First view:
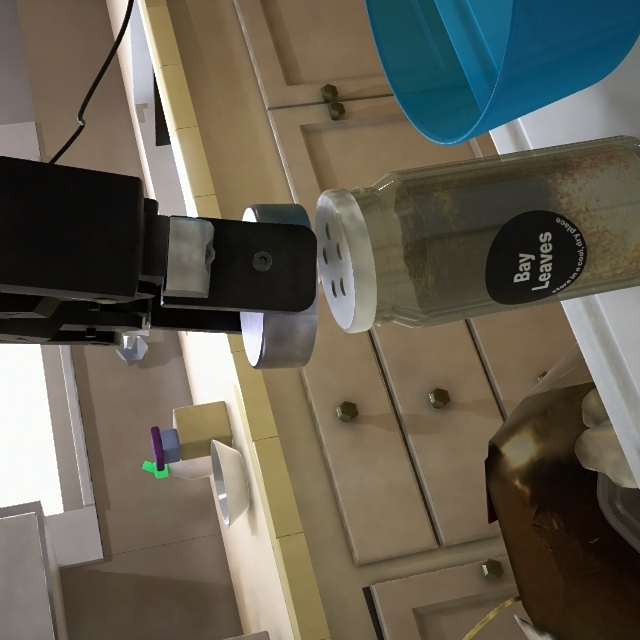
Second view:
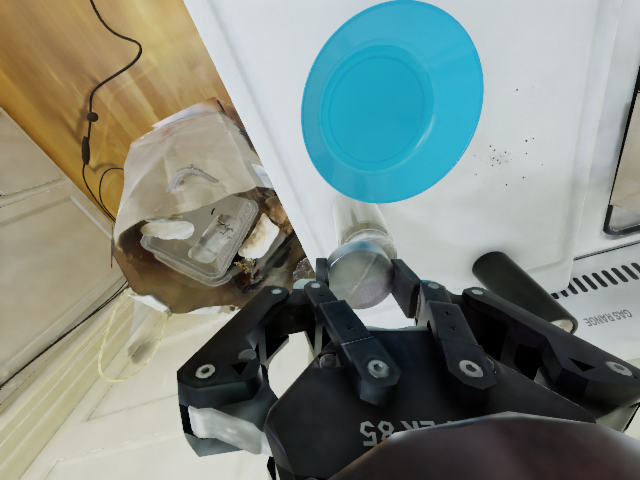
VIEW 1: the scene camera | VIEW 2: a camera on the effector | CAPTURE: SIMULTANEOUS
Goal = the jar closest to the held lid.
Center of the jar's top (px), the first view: (333, 262)
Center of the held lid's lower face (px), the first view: (301, 285)
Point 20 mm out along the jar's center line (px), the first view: (260, 275)
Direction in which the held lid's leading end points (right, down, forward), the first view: [0.97, -0.03, 0.22]
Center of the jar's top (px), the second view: (370, 260)
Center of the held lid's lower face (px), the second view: (356, 270)
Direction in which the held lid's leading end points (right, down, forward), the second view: [-0.02, -0.38, 0.92]
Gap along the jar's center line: 8 mm
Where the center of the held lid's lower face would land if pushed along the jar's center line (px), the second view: (355, 263)
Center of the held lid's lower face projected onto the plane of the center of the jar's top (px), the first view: (328, 280)

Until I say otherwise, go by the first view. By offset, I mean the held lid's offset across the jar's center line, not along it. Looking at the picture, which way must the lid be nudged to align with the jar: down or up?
Up

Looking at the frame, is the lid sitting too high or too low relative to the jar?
Too low

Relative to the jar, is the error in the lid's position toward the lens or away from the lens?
Away from the lens

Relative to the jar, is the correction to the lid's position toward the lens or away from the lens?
Toward the lens

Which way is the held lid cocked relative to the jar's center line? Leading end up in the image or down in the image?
Down

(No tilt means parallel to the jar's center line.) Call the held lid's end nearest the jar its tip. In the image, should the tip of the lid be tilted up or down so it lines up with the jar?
up

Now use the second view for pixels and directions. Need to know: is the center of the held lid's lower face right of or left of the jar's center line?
Left

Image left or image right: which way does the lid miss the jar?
Image left
